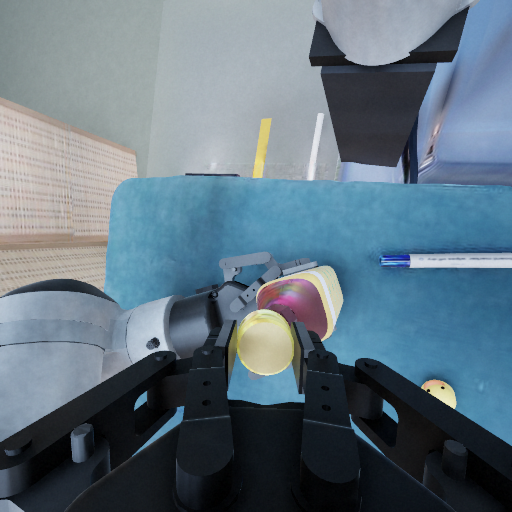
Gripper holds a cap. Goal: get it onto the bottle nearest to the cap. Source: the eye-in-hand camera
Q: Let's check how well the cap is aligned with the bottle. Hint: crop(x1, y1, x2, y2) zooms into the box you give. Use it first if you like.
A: crop(220, 290, 320, 390)
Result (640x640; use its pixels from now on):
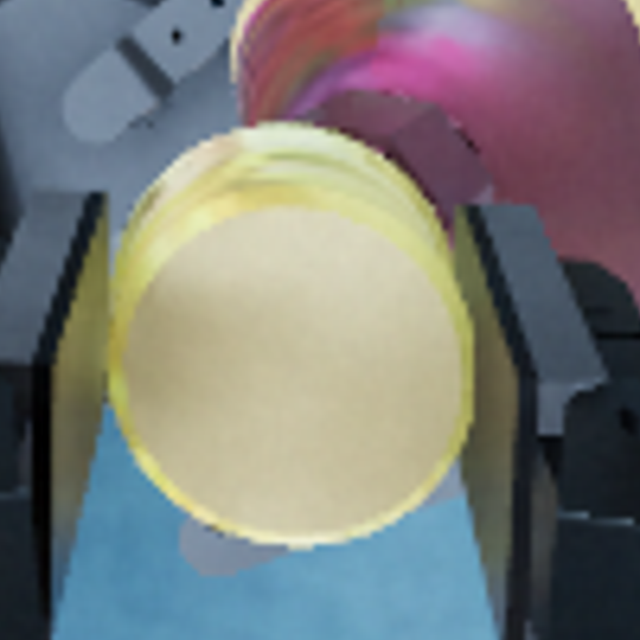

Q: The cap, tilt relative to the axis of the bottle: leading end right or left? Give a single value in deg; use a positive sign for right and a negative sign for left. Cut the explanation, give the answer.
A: -21

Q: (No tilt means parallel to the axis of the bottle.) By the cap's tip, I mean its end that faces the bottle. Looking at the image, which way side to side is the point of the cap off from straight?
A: Left

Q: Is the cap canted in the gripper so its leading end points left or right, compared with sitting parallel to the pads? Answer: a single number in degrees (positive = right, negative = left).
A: 0
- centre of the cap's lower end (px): (283, 291)
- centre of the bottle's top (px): (328, 246)
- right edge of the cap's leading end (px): (454, 294)
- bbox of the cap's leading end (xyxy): [112, 123, 454, 458]
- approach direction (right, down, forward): [0.37, -0.01, 0.93]
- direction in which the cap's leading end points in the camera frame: [0.02, 0.01, 1.00]
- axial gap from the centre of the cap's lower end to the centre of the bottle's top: 0.0161 m
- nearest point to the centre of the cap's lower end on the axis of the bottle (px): (276, 290)
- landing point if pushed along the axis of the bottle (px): (335, 246)
